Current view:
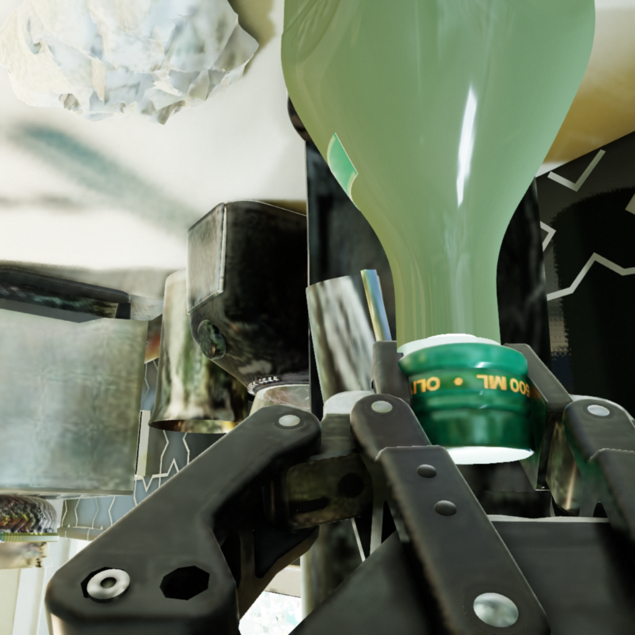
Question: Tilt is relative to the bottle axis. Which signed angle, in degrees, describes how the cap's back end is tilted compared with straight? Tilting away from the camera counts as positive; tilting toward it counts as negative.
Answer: -3°
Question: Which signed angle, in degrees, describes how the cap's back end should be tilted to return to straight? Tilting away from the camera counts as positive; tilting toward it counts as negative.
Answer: +3°
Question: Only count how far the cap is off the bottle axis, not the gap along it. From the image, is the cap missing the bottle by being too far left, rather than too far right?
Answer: No
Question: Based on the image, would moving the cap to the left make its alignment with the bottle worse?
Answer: No
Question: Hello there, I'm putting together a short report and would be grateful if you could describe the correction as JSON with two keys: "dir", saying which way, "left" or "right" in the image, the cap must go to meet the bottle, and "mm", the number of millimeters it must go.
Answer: {"dir": "left", "mm": 2.7}
